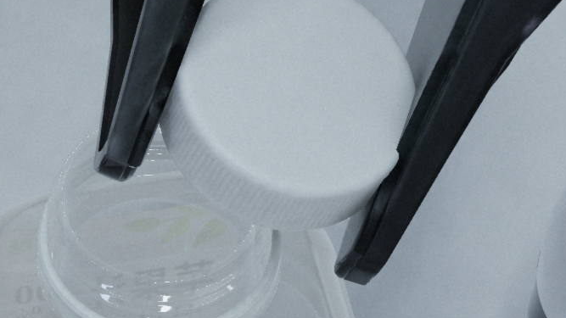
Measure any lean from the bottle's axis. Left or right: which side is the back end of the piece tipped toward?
Right

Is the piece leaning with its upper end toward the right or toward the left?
Its upper end is leaning toward the right.

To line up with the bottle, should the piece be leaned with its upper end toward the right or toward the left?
Its upper end should be leaned toward the left.

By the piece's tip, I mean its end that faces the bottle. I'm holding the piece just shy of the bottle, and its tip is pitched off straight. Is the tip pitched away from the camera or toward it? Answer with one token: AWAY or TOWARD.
AWAY

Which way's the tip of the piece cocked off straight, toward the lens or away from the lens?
Away

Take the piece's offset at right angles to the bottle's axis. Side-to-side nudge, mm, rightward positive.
-17.9 mm
